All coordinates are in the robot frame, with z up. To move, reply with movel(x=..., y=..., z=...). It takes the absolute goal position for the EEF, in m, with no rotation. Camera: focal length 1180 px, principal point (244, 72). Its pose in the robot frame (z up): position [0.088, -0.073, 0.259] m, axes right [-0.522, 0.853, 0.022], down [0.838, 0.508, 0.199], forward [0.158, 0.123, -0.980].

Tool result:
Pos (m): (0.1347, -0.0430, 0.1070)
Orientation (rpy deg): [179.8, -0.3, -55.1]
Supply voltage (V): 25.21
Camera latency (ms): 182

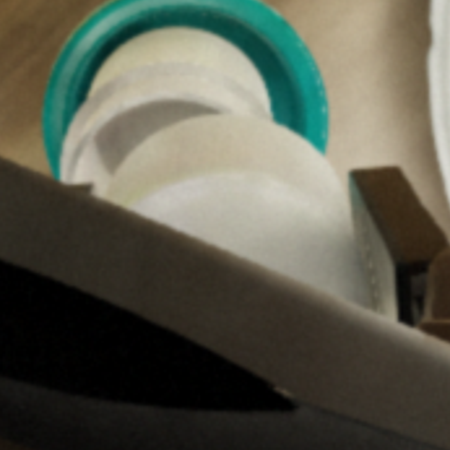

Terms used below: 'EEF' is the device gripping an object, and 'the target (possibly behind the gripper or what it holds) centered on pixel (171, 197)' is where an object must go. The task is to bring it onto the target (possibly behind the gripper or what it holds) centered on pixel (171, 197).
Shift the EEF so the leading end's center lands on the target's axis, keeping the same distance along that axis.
movel(x=0.1372, y=-0.0501, z=0.1070)
